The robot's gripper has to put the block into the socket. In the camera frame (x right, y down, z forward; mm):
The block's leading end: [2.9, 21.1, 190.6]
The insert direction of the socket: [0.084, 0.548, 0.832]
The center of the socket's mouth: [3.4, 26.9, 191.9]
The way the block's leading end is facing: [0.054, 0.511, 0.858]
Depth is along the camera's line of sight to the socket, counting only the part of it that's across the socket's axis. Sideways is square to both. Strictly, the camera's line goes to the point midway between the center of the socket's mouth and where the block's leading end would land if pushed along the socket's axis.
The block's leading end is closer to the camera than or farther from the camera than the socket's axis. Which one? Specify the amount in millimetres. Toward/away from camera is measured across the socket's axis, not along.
4.1 mm farther
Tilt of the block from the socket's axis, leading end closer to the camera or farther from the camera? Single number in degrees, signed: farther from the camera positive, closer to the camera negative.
3
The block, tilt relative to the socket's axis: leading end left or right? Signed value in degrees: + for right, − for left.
-1
